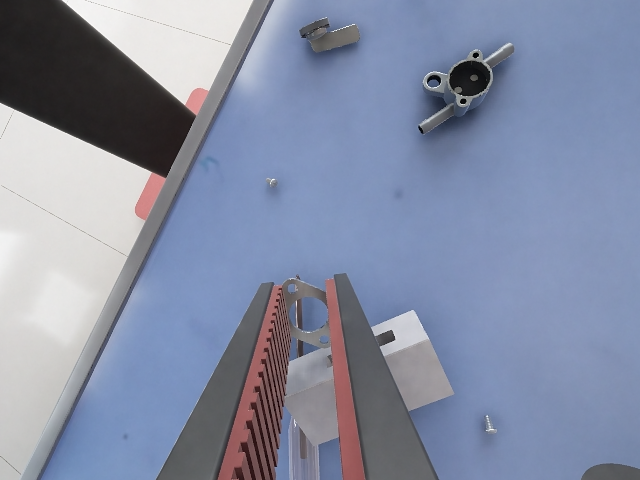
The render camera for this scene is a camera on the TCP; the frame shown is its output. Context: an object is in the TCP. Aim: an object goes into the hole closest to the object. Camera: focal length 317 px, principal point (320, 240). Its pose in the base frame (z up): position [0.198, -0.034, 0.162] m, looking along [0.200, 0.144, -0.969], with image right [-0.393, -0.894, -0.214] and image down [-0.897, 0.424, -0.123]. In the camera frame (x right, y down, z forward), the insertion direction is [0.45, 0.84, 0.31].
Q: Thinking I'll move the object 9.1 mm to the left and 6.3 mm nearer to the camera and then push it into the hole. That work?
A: No. That move goes the wrong way. Swing the object's tail end 3° nearer to the camera, pivoting on its leading end. Turn it 2° clockwise, as seen from its tail end. Move the object 9.1 mm to the right and 6.3 mm nearer to the camera. Then push it straight in.

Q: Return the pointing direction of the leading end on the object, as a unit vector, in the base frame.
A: [-0.89, -0.04, -0.45]

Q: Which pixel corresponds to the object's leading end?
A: (329, 346)

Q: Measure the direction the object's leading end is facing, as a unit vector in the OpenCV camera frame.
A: [0.48, 0.84, 0.25]

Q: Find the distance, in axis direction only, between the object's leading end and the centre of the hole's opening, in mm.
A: 2.9 mm

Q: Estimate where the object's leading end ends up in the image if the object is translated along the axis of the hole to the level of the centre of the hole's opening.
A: (332, 352)

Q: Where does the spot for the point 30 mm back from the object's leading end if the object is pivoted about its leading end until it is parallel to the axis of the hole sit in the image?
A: (289, 280)
